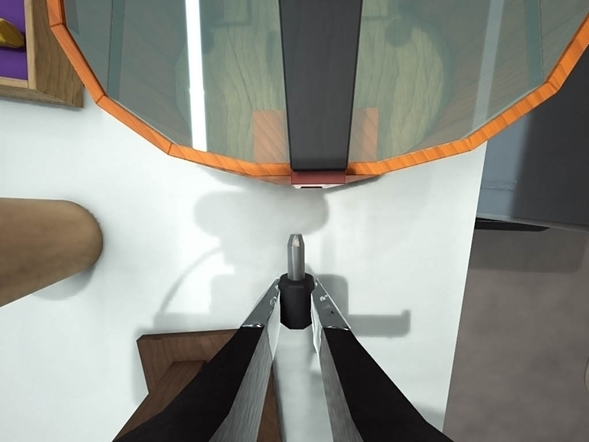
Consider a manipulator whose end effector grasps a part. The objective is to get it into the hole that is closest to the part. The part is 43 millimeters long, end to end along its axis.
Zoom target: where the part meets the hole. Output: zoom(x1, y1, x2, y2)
zoom(220, 140, 380, 300)
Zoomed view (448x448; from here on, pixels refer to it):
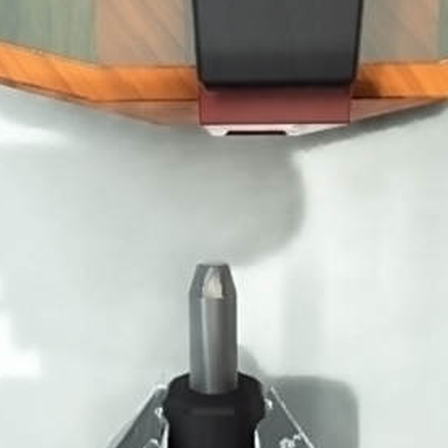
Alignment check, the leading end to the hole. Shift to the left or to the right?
right
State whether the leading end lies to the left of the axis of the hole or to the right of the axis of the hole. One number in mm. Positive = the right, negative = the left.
-7.7
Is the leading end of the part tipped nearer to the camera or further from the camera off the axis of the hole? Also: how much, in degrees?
1.9° further
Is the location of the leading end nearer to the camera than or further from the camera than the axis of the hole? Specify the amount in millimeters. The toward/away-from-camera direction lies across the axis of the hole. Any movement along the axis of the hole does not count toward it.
Can't tell exactly from this view: somewhere between 7.0 mm nearer and 13.0 mm further. I'd look again from closer, or from another side.
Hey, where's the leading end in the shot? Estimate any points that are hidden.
[212, 262]
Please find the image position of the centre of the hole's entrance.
[259, 132]
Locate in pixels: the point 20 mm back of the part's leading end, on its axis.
[214, 378]
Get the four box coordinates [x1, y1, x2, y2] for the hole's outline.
[226, 129, 302, 134]
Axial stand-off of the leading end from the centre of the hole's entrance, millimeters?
21.1 mm
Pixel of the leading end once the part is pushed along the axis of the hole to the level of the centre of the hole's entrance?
[210, 133]
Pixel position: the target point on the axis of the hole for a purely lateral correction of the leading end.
[259, 264]
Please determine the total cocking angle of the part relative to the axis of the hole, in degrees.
1.9
